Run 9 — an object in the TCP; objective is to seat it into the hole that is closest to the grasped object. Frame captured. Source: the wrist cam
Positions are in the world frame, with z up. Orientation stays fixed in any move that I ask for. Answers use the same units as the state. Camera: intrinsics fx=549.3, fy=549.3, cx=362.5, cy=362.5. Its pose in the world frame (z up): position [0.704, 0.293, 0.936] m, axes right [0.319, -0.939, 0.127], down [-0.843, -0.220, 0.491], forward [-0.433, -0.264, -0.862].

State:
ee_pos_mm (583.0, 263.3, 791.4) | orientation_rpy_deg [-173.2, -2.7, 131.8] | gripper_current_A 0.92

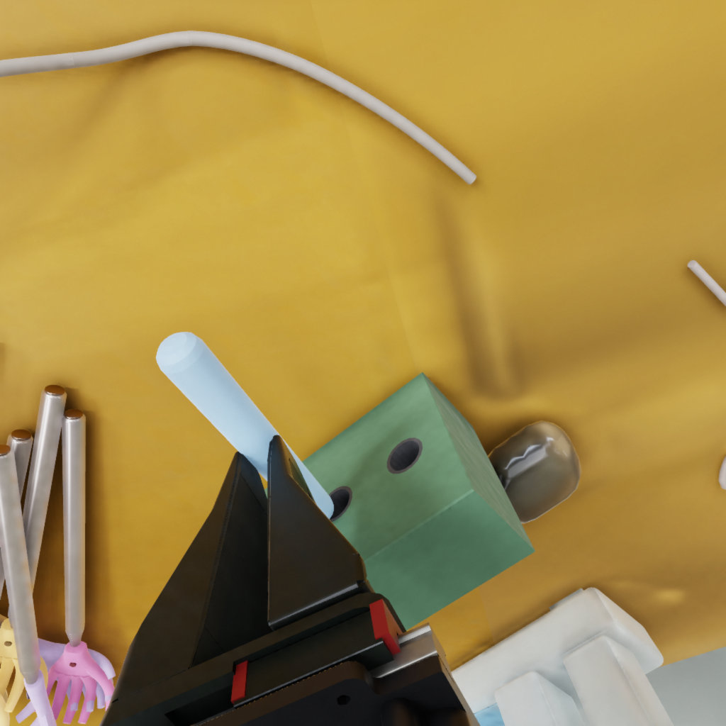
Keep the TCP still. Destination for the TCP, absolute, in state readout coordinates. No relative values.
(583.0, 263.3, 791.4)
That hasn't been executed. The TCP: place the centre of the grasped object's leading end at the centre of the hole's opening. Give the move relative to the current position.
(0.6, -6.8, -5.4)
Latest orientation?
[-173.2, -2.7, 131.8]
